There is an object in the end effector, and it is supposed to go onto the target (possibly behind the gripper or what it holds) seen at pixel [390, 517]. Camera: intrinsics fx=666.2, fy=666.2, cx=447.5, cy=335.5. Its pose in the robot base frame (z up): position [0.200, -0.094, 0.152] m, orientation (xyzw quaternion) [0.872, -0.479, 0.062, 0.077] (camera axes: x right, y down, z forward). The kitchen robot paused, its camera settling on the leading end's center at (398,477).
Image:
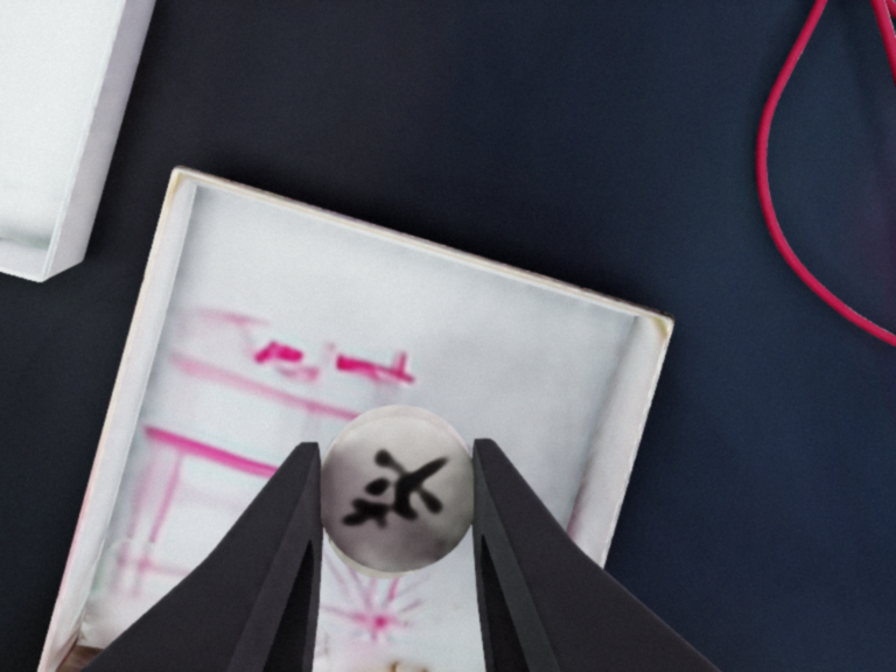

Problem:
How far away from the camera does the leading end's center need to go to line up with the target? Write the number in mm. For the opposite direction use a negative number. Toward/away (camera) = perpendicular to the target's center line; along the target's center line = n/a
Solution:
12
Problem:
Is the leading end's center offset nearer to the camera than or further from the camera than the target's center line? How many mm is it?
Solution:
nearer, 12 mm
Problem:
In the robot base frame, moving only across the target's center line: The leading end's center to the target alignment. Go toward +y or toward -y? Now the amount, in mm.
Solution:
-y, 7 mm
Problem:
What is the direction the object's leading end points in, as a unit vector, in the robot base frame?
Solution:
[0.06, -0.10, -0.99]
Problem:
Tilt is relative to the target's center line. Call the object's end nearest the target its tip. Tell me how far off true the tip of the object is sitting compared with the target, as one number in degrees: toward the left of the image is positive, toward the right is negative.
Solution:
-6°
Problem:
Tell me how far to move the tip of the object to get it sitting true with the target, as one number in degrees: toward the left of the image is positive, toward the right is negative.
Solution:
6°
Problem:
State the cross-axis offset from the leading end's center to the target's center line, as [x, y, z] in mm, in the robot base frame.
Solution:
[-10.5, -6.8, 0.0]
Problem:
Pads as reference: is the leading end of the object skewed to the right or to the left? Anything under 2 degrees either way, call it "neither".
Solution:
neither
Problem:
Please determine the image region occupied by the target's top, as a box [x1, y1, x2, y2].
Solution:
[324, 452, 454, 579]
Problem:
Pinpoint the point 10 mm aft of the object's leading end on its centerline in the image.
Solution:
(397,494)
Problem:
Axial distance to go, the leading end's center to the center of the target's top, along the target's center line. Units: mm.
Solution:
15 mm
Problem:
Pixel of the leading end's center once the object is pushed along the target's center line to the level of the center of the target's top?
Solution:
(390,455)
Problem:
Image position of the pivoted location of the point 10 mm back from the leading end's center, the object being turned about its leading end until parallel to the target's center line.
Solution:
(405,494)
